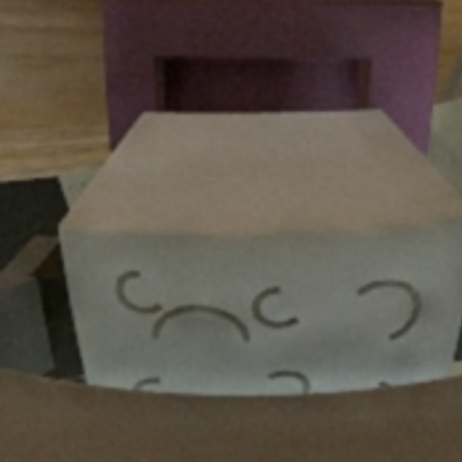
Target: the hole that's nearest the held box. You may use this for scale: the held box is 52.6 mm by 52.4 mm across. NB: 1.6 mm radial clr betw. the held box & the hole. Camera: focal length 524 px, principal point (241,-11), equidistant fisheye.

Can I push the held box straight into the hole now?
Not yet. Swing the held box's tail end 5.7 degrees away from the camera, pivoting on its leading end. Move the held box 4 mm toward the camera. Then push it straight in.
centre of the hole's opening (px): (261,157)
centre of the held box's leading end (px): (262,220)
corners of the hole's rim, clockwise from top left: (153,55), (372,57), (354,239), (162,238)
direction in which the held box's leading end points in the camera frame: [0.02, -0.04, 1.00]
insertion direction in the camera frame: [0.01, -0.14, 0.99]
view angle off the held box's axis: 27.6 degrees
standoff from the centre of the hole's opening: 24 mm
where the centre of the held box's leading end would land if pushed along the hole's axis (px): (260,171)
